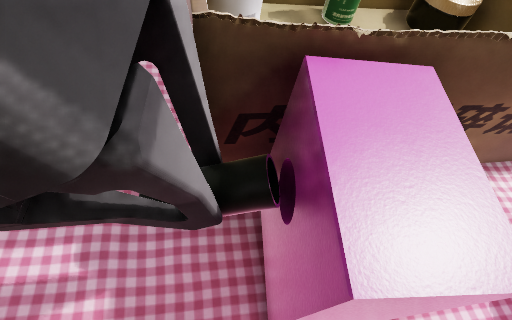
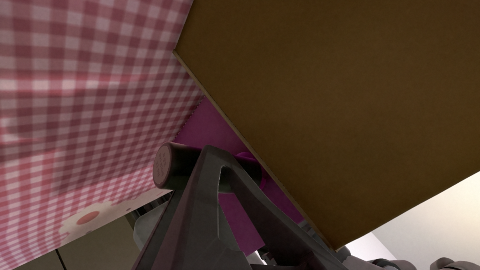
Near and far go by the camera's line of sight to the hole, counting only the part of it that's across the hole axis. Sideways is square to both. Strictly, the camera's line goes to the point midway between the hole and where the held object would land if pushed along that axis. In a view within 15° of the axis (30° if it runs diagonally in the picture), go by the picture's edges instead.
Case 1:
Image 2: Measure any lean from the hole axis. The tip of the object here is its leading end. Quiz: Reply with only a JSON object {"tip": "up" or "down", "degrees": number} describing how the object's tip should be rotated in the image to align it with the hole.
{"tip": "up", "degrees": 25}
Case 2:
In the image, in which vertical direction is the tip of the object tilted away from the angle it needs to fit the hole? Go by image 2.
Down
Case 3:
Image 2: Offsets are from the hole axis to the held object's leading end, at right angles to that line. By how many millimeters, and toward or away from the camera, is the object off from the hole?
3.7 mm toward the camera.
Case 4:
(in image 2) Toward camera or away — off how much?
3.7 mm toward the camera.
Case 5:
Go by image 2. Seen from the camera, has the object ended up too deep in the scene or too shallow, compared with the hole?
Too shallow
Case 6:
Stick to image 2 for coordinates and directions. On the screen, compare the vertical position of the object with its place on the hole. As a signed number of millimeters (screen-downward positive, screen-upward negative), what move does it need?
-2.1 mm
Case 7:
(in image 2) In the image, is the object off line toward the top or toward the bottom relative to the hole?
Toward the bottom
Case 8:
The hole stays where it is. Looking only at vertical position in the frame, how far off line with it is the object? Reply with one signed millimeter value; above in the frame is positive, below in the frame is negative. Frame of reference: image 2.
-2.1 mm
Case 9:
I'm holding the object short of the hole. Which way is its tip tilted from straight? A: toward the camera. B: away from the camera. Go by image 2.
A
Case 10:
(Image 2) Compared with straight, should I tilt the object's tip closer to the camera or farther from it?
Farther from the camera.
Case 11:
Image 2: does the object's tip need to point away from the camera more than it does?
yes
